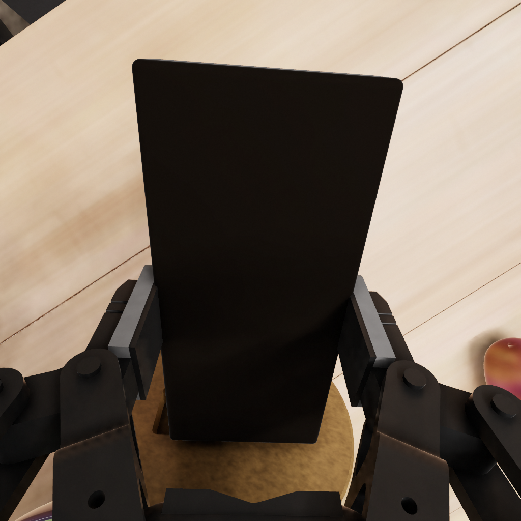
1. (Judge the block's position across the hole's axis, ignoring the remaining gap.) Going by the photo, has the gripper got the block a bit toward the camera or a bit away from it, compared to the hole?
A bit toward the camera, 6.4 mm.
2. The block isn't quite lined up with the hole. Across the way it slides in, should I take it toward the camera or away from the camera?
away
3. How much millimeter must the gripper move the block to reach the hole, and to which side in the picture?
8.1 mm to the left
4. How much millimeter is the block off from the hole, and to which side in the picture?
8.1 mm to the right
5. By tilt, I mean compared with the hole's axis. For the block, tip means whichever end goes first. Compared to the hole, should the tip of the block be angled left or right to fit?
Left.
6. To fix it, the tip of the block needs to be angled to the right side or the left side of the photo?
It needs to be angled to the left side.
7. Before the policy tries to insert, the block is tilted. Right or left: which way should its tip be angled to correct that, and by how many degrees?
Left, 1.9 degrees
